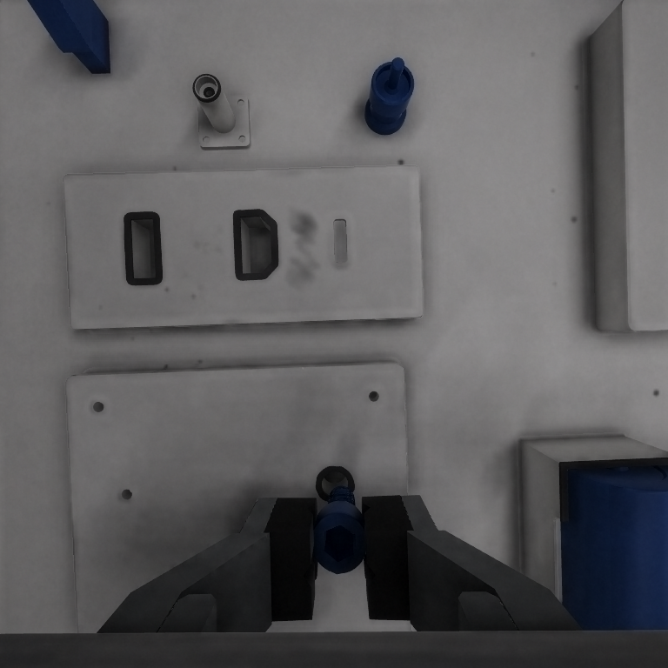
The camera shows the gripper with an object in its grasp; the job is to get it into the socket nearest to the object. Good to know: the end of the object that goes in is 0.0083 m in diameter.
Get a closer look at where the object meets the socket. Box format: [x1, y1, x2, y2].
[260, 440, 420, 600]
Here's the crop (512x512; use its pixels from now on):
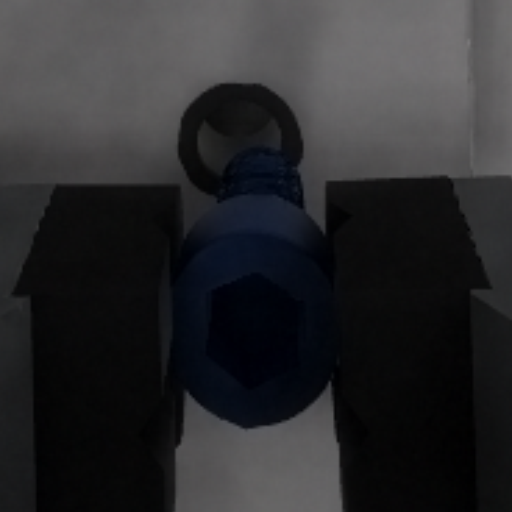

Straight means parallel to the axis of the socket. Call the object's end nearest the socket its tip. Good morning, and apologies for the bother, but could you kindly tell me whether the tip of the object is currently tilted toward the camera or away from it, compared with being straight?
Away

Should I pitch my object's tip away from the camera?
No.

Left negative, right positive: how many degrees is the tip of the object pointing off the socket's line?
2.8°

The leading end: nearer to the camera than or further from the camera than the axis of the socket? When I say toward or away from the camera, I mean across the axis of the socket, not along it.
further
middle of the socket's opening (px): (239, 142)
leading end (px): (260, 188)
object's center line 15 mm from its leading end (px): (257, 249)
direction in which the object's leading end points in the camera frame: [0.04, 0.17, 0.98]
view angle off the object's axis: 17.6°
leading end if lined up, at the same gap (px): (240, 169)
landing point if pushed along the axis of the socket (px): (258, 160)
